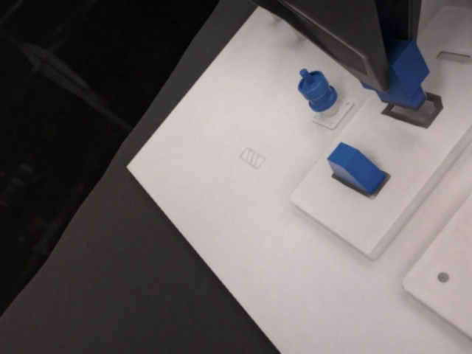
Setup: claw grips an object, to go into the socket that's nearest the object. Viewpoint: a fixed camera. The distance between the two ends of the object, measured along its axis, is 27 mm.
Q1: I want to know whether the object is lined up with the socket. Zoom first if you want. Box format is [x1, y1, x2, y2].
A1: [332, 10, 472, 150]
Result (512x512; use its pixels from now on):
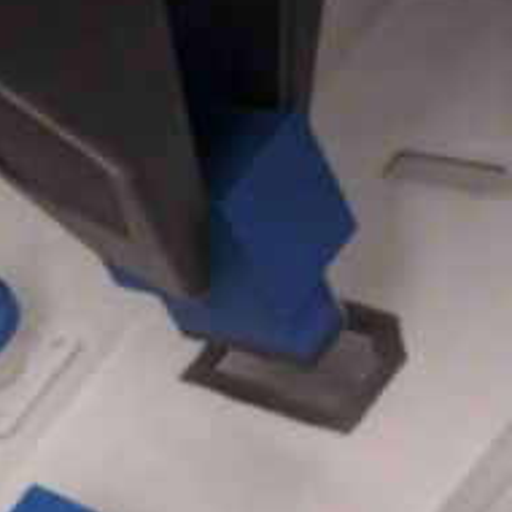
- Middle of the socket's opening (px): (299,353)
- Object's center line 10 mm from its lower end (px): (232,260)
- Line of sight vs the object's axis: 47°
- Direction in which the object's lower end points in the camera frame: [0.60, 0.52, 0.60]
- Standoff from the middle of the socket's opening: 16.5 mm
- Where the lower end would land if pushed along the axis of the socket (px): (318,417)
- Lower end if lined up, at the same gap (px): (249,260)
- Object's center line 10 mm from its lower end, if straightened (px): (234,261)
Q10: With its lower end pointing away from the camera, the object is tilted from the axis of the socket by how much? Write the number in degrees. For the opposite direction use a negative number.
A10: -2
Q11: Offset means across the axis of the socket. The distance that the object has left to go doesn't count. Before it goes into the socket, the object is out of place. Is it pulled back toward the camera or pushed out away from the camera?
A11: Pulled back
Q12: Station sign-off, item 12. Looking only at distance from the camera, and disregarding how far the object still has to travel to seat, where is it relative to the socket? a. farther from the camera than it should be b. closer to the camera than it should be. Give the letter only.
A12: b
